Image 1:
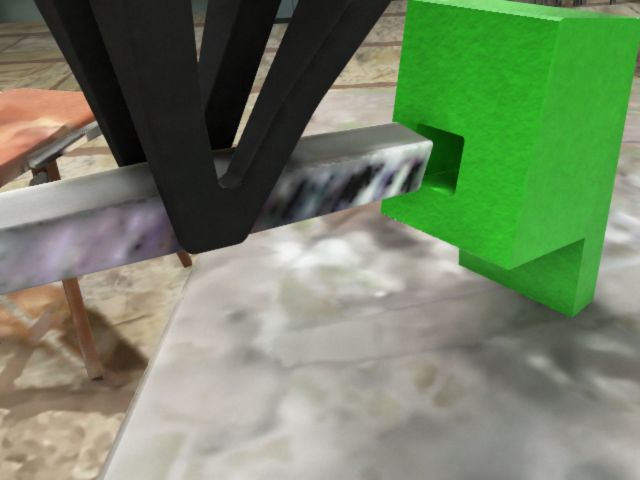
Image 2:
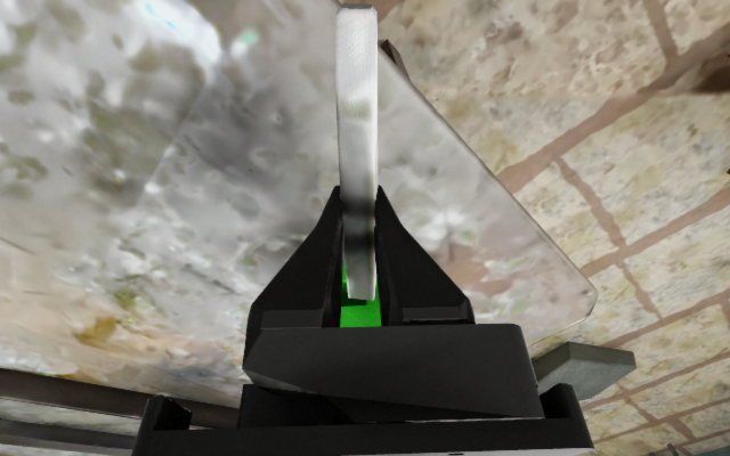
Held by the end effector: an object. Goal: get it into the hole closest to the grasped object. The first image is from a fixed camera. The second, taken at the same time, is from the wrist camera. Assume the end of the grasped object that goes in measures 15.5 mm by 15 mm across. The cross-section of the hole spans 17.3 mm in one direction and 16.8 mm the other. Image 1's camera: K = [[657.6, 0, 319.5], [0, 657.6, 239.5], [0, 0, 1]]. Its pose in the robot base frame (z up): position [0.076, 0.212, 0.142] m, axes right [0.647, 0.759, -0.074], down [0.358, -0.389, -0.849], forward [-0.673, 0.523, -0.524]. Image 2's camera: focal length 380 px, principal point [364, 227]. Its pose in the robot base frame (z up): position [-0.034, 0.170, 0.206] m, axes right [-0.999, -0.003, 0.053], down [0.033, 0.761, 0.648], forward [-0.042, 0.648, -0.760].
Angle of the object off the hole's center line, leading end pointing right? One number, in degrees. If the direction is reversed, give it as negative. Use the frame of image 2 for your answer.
0
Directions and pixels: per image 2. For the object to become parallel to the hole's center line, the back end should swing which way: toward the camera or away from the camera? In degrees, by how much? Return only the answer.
toward, 1 degree
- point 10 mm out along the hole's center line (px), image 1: [412, 164]
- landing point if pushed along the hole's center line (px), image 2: [362, 292]
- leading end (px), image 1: [409, 155]
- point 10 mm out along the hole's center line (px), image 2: [352, 283]
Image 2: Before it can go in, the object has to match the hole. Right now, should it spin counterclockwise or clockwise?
counterclockwise
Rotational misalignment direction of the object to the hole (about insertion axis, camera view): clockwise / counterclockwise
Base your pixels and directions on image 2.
clockwise
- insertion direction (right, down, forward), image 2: [0.01, 0.61, 0.79]
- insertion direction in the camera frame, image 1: [0.74, -0.21, 0.63]
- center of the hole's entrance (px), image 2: [352, 292]
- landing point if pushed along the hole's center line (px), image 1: [420, 153]
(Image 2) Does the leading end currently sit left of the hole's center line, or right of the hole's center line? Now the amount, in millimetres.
right, 5.8 mm
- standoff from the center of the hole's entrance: 4.7 mm
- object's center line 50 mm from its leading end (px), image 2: [360, 235]
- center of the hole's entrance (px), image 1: [435, 159]
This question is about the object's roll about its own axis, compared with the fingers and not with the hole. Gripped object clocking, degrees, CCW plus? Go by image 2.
-8°
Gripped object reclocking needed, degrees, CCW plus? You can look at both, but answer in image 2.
+8°
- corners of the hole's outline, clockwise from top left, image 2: [338, 280], [366, 278], [368, 305], [338, 306]
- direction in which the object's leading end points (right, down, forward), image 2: [0.01, 0.62, 0.79]
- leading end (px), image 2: [362, 288]
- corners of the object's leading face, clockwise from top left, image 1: [397, 120], [436, 141], [421, 191], [384, 168]
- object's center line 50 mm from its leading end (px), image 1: [268, 186]
